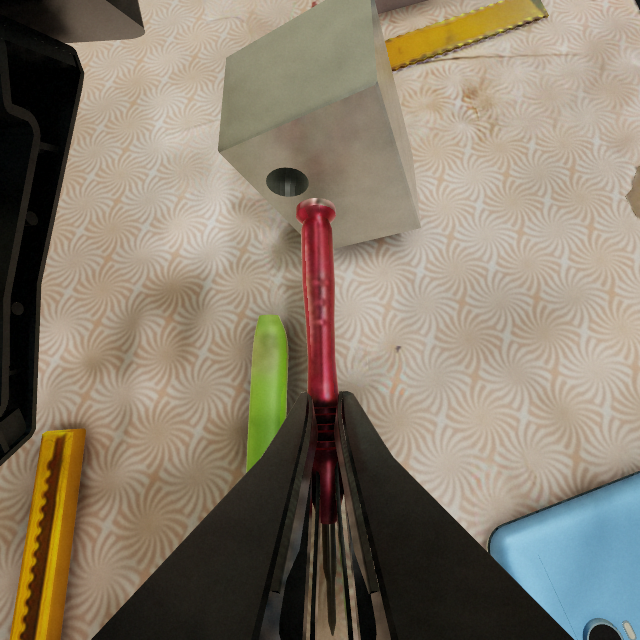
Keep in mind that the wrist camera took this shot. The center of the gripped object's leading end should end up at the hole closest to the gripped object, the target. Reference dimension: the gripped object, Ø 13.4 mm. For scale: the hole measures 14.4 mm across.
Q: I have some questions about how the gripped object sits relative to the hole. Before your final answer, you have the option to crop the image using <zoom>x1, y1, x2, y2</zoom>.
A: <zoom>180, 130, 430, 380</zoom>
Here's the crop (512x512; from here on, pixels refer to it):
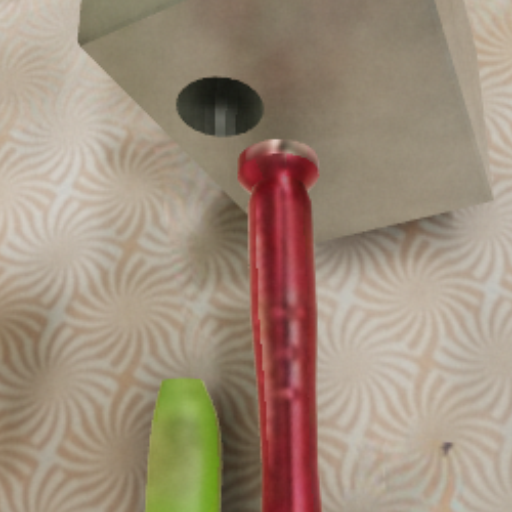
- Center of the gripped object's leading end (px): (277, 158)
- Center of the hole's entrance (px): (220, 108)
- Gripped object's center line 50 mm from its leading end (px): (289, 457)
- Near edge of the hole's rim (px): (218, 76)
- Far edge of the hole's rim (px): (221, 136)
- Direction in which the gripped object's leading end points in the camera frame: [-0.04, -0.97, 0.23]
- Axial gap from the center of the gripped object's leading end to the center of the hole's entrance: 8 mm
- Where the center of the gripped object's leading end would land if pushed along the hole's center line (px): (277, 116)
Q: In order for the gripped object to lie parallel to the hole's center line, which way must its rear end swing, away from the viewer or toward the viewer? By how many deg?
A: Toward, 3°
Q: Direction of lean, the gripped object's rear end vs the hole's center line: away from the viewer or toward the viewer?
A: Away
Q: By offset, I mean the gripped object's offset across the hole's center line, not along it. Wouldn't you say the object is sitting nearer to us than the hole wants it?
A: No
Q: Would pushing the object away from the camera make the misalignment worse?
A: Yes
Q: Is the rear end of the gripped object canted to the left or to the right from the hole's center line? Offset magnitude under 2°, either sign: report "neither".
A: neither
